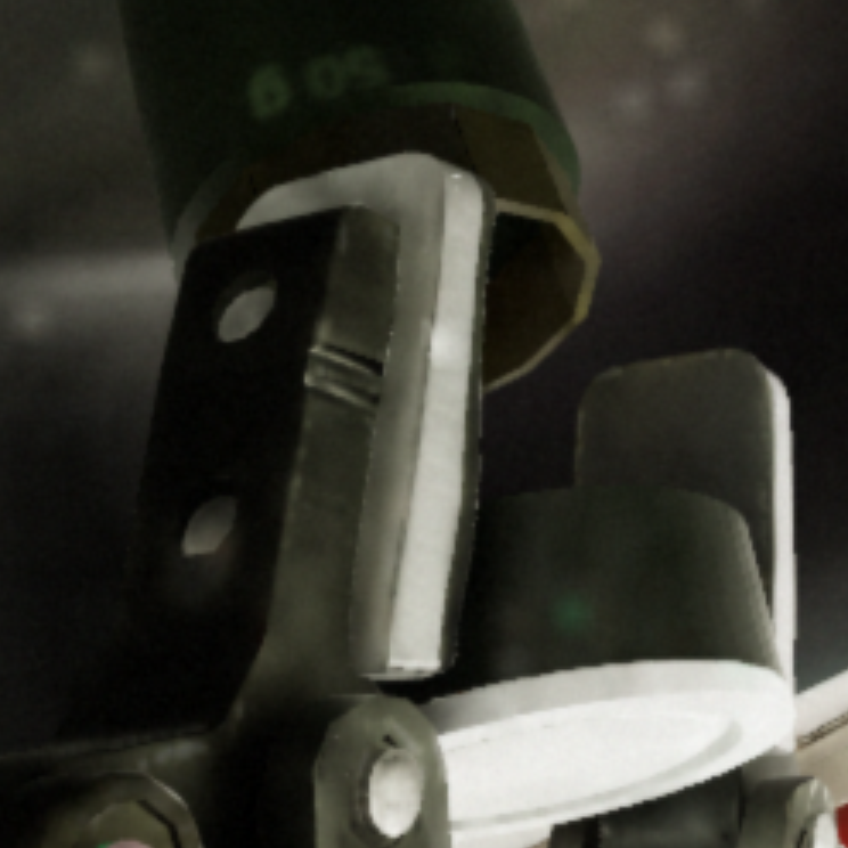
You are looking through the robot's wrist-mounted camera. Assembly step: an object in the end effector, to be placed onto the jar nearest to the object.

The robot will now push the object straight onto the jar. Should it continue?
No. Tilt the object's back end 7.5° right and 2.8° towards the camera, pivoting on its leading end. Shift the object 1 mm left and 2 mm away from the camera. Then push it straight on.
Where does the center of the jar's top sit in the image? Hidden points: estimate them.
(416, 324)
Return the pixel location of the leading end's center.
(510, 592)
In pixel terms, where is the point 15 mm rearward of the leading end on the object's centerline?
(543, 780)
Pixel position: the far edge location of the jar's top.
(446, 414)
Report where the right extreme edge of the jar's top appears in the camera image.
(602, 264)
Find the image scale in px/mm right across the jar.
11.0
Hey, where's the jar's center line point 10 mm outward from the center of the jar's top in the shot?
(445, 414)
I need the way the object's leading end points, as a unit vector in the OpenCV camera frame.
[-0.23, -0.82, 0.52]
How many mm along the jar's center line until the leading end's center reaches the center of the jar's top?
29 mm
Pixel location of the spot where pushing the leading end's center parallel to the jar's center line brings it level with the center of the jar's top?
(419, 308)
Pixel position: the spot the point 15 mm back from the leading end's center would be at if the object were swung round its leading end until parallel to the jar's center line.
(567, 770)
